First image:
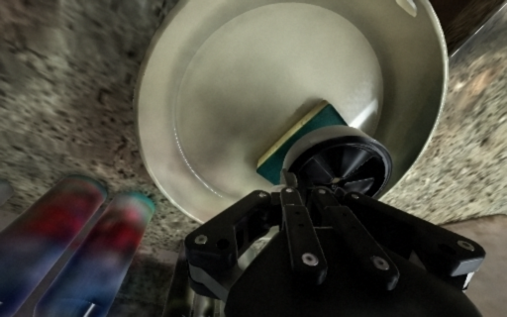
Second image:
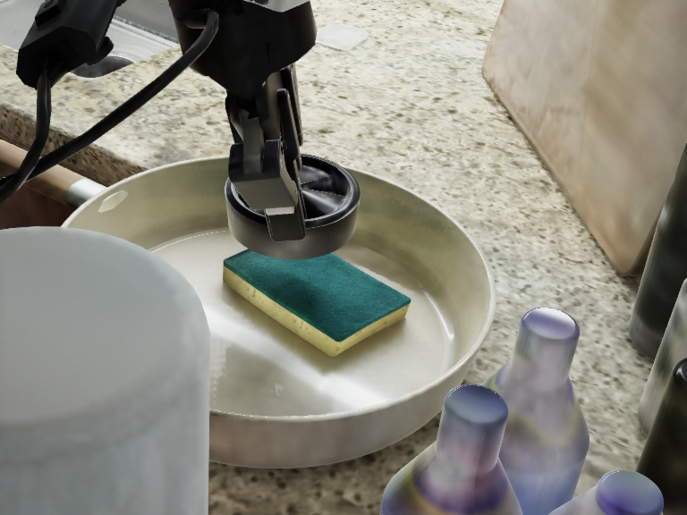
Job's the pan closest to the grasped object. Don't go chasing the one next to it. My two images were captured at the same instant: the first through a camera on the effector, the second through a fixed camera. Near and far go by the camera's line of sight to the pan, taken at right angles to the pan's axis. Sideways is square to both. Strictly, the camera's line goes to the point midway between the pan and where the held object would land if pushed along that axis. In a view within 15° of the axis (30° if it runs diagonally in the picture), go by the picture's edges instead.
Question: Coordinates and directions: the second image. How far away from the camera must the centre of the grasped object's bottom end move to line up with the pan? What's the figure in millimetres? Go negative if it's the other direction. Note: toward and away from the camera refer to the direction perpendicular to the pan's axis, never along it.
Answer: -35.2
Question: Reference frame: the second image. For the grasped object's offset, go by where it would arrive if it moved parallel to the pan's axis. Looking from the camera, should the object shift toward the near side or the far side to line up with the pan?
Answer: Near side
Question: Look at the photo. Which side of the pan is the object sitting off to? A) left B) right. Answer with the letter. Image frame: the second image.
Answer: B
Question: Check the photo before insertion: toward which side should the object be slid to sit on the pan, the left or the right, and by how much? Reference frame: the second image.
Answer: The left, 9.4 mm
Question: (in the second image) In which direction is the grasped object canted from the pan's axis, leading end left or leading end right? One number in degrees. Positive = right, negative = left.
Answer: 2
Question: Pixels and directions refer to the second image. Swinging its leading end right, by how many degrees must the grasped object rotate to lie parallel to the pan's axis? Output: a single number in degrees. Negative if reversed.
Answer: -2
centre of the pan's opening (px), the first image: (290, 153)
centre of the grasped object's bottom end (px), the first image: (327, 165)
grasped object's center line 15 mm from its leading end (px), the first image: (333, 174)
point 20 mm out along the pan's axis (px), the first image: (295, 164)
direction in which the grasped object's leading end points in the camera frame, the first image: [-0.05, -0.52, 0.85]
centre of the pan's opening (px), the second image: (274, 263)
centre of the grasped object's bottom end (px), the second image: (291, 221)
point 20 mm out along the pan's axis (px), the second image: (276, 238)
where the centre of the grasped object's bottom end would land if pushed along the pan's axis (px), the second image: (290, 234)
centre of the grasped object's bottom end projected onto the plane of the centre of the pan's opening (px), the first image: (323, 158)
